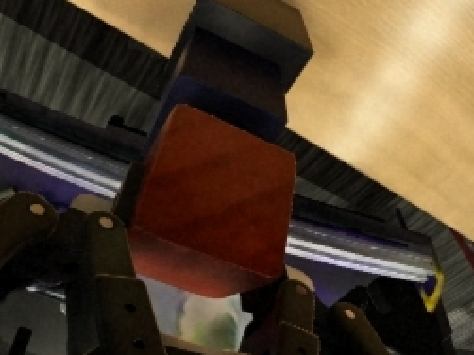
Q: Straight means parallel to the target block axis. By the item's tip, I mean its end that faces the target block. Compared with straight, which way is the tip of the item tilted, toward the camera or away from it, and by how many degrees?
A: Toward the camera, 15°
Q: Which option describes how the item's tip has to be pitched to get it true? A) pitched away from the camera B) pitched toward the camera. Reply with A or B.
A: A
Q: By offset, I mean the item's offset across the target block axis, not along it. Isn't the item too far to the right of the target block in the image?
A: Yes
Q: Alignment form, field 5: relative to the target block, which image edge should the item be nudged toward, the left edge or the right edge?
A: Left edge
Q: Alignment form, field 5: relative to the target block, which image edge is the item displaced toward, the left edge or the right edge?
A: Right edge
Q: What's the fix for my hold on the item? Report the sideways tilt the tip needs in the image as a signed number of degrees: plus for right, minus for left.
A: -6°
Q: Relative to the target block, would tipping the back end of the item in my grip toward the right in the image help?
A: Yes
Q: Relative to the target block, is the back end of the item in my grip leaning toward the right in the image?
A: No
